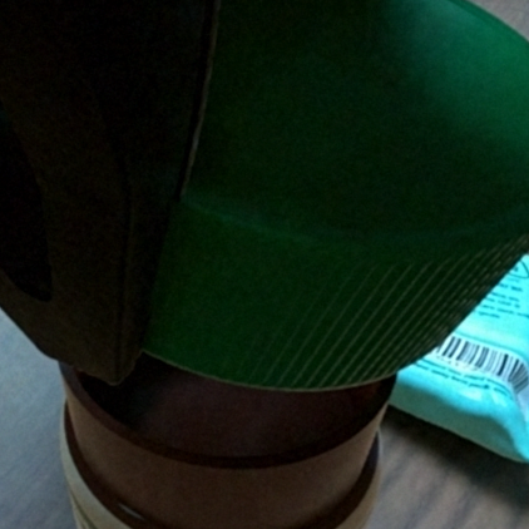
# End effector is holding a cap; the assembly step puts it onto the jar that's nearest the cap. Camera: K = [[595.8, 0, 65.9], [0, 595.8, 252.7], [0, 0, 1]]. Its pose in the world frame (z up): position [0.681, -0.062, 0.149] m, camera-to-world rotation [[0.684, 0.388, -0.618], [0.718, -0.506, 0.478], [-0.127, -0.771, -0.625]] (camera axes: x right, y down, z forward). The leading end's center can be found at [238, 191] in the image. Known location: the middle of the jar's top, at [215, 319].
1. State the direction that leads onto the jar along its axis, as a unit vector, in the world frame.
[0.00, 0.00, -1.00]
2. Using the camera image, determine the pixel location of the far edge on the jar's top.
[222, 221]
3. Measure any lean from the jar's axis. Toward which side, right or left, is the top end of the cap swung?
right
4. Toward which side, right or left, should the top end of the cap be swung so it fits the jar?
left
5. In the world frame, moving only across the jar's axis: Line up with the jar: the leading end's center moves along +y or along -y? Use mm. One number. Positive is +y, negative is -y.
-3
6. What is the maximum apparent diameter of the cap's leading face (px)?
467 px
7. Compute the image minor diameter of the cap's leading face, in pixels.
306 px
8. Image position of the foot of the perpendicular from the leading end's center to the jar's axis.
[220, 199]
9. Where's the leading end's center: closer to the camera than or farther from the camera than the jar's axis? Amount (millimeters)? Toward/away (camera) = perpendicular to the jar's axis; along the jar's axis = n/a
farther, 3 mm
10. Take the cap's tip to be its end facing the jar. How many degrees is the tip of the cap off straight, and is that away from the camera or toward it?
8°, away from the camera
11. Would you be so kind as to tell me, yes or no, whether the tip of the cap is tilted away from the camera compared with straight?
Yes
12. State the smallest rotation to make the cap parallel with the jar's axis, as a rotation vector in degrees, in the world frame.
[0, -15, 0]
